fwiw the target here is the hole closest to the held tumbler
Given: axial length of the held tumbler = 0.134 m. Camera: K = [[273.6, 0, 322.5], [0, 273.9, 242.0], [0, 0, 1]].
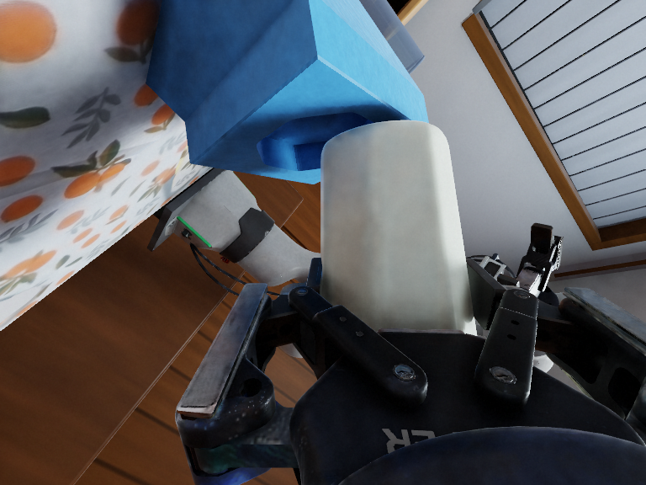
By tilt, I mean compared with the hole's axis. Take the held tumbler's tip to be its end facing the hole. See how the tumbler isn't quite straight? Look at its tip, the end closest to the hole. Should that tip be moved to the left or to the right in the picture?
Left
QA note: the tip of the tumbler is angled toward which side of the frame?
Right
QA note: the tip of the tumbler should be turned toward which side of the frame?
Left
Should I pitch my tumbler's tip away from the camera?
Yes.
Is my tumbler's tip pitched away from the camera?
No.
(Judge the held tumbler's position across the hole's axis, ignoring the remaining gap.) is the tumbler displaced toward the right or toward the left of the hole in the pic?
toward the right
